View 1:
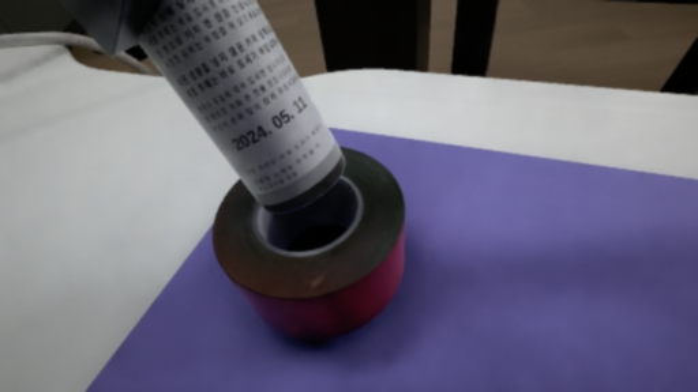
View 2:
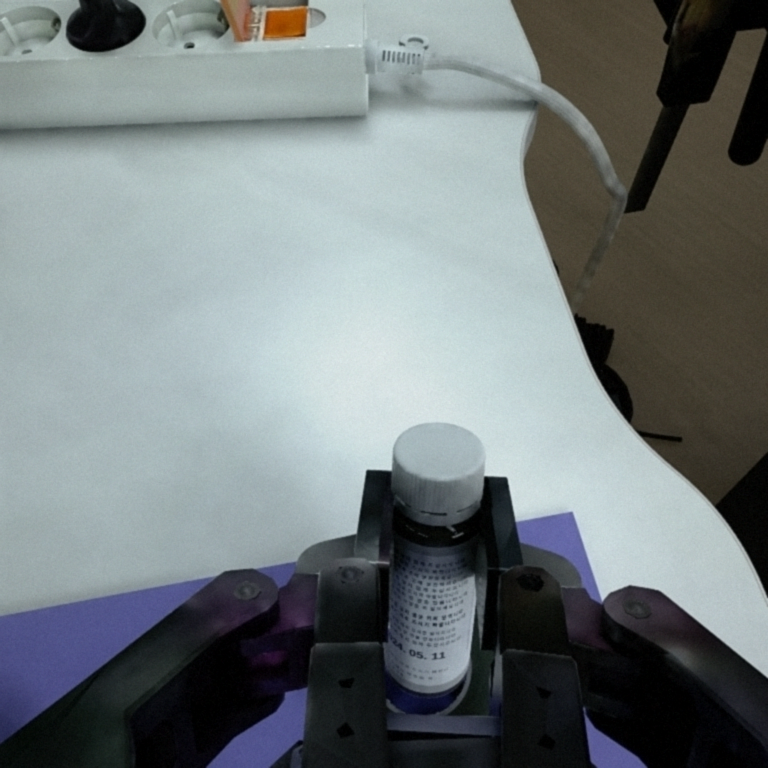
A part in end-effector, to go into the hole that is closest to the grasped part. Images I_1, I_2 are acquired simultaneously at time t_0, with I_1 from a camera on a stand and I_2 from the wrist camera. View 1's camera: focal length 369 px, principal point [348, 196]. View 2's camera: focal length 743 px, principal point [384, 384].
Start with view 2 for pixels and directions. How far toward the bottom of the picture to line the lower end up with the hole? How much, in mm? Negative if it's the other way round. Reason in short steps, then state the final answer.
Lower end at [426, 663], hole at [420, 665]
Gap along the axis ≈ 7.9 mm
Pushed straight in, it lands at [426, 667]
Its miss has a component of 2.7 px toward the bottom of the picture
Scale that way ≈ 3.6 px/mm
Offset = 2.7 / 3.6 = 0.8 mm
Final answer: -0.8
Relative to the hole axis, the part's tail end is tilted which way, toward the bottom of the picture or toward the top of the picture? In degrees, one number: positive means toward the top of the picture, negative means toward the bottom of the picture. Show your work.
Lower end at [426, 663]
50 mm back along its center line: [434, 537]
If it were straight, that would be at [427, 623]
The difference has a component of 92.0 px toward the top of the picture
At about 4.22 px/mm, that's 92.0 / 4.22 = 21.8 mm
Its tail end leans asin(21.8 / 50) = 26° that way, so its lower end points toward the bottom of the picture
Final answer: 26
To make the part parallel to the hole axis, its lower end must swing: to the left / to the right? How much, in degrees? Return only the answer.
right, 3°
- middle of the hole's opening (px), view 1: [306, 208]
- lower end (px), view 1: [306, 185]
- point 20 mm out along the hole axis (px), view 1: [288, 152]
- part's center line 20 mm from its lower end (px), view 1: [261, 116]
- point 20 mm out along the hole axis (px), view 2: [420, 652]
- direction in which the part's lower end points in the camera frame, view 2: [-0.01, 0.83, 0.56]
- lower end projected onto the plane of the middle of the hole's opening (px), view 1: [312, 205]
